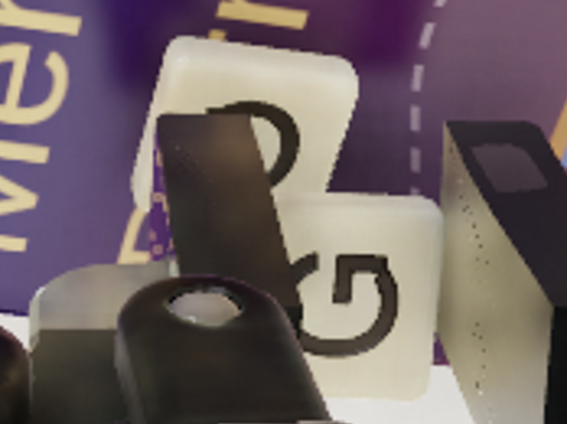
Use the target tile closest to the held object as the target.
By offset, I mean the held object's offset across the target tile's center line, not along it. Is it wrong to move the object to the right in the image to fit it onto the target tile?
Yes

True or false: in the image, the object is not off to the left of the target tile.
True

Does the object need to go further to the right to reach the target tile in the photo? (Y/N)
N

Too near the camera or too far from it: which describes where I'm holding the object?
Too far from it.

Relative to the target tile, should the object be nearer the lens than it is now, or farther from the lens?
Nearer

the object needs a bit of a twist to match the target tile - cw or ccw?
cw

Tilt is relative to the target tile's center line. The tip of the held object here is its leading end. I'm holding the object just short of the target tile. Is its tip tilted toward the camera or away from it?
Away from the camera.
